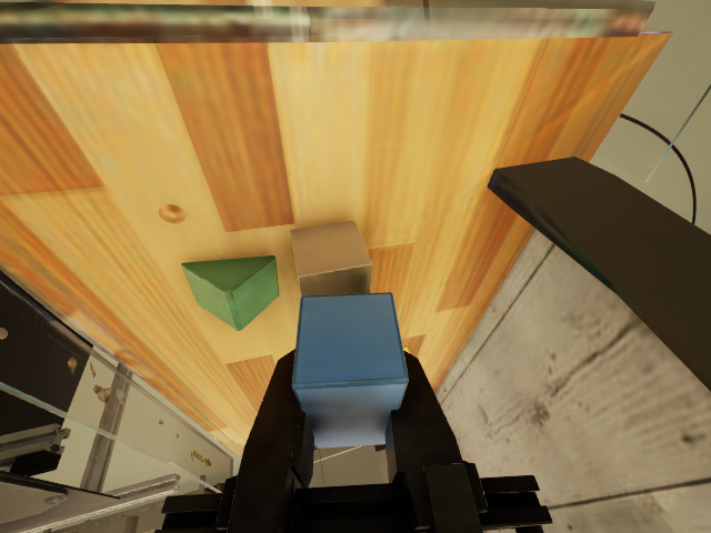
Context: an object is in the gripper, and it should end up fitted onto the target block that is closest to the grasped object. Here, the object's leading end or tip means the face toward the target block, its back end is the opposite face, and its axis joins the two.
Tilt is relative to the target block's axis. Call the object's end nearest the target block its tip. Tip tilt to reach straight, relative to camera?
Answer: 2° toward the camera.
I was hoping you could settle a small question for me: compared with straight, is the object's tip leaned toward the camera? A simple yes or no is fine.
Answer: No
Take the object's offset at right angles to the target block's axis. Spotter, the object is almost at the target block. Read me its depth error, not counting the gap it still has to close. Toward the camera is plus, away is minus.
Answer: -4.3 mm
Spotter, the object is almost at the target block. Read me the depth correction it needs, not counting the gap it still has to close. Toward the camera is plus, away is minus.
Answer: +4.3 mm
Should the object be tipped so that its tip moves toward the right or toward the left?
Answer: Its tip should move toward the left.
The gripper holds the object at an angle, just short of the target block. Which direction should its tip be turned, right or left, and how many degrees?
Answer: Left, 11 degrees
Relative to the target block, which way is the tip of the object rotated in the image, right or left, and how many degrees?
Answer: Right, 11 degrees
